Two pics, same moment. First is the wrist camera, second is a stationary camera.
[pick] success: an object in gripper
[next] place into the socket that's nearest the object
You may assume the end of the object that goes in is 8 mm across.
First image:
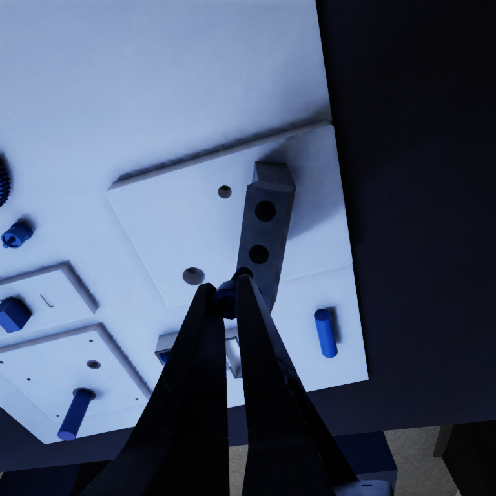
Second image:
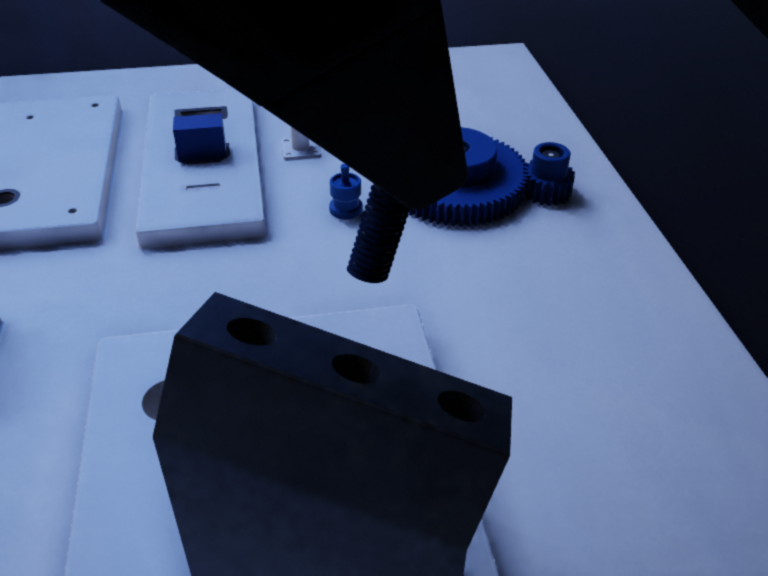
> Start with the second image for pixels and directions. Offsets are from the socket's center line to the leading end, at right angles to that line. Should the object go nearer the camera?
Yes
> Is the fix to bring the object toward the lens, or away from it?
Toward the lens, 1.9 mm.
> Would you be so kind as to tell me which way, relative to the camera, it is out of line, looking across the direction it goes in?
Away from the camera
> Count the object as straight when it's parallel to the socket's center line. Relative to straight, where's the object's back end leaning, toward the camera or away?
It's leaning toward the camera.
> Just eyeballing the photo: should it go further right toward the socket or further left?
It should go further right.
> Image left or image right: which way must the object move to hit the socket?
Image right
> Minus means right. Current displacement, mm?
3.8 mm
